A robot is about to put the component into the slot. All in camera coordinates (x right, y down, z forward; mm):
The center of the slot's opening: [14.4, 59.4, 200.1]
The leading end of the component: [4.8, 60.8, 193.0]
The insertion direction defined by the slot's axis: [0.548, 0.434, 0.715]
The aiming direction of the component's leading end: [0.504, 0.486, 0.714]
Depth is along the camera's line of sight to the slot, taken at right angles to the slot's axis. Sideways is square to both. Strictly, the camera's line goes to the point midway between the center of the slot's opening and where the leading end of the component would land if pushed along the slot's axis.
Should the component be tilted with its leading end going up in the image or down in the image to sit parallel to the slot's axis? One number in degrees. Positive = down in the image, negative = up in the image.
-4
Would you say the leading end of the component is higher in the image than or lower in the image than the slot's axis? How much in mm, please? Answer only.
7 mm lower
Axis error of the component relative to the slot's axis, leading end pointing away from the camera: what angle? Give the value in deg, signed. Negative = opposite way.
1
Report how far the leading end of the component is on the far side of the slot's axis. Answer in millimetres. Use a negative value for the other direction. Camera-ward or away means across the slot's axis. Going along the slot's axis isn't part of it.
2
